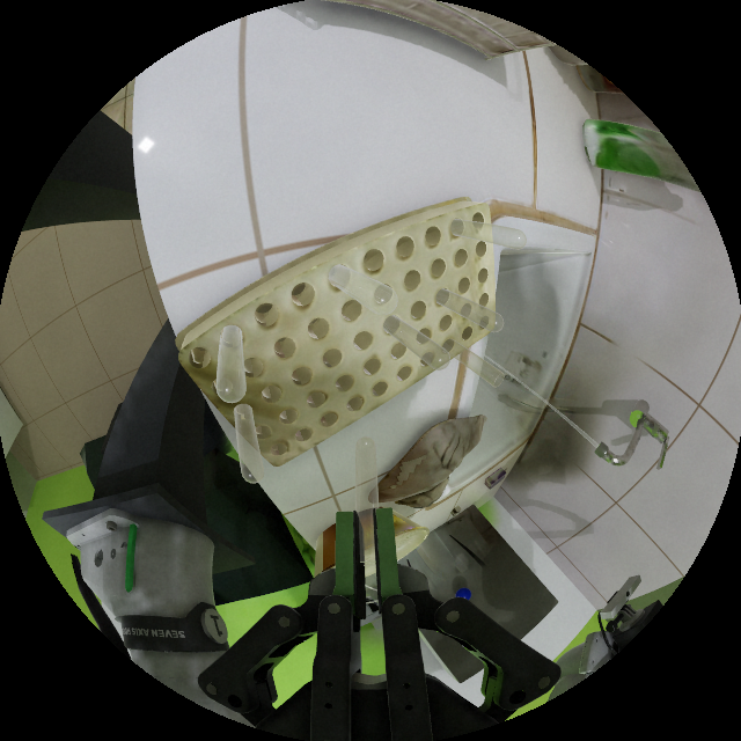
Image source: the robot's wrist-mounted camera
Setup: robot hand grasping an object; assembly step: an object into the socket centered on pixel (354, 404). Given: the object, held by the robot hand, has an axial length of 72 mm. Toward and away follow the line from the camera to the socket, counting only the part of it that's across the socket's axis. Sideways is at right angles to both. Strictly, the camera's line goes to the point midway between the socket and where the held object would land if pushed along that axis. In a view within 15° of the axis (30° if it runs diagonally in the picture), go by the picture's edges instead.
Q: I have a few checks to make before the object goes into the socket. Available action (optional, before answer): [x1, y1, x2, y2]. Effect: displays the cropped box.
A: [310, 380, 480, 550]
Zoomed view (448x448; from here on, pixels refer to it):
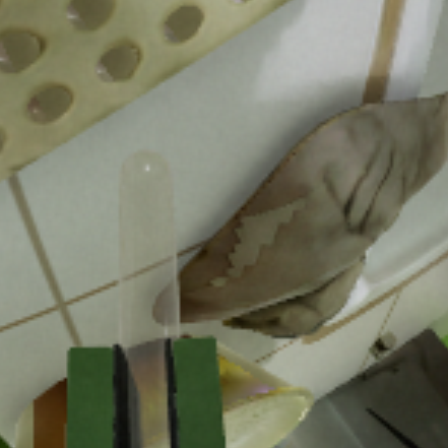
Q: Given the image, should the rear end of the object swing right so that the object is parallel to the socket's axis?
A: yes
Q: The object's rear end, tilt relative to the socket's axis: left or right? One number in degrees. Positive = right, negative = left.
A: -24
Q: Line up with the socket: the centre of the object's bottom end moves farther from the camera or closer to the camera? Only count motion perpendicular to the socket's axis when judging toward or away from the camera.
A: farther
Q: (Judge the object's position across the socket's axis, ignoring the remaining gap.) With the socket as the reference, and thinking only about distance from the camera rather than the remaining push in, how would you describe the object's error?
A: Closer to the camera than the target
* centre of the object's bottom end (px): (145, 154)
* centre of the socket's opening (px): (116, 64)
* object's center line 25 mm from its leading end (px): (147, 252)
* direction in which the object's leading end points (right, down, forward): [-0.03, -0.60, 0.80]
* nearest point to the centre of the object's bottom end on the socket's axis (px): (180, 156)
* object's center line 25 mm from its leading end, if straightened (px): (201, 238)
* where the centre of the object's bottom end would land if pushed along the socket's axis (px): (84, 59)
